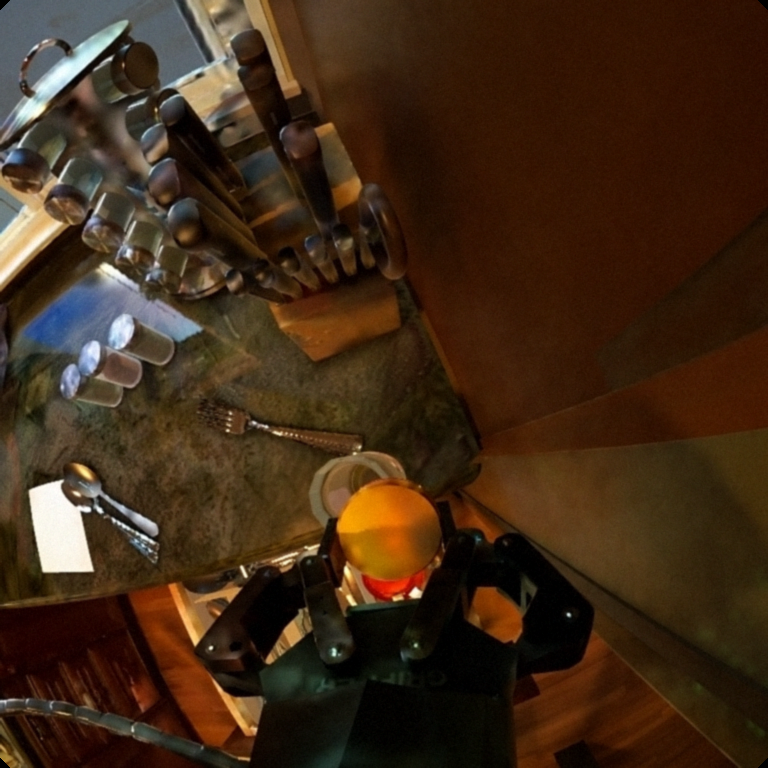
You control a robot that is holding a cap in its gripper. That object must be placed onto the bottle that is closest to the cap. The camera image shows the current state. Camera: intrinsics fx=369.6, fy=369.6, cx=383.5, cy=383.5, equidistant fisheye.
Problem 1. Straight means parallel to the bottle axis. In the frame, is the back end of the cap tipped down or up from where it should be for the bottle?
down
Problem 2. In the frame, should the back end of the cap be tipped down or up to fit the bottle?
up
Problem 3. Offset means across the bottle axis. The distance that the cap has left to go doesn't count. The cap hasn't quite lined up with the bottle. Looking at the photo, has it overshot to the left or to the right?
It has overshot to the right.
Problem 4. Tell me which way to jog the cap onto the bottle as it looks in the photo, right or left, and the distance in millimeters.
Left, 25 millimeters
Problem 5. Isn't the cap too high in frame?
No
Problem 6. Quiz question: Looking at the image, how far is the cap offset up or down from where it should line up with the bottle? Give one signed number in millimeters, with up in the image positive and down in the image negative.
-14 mm
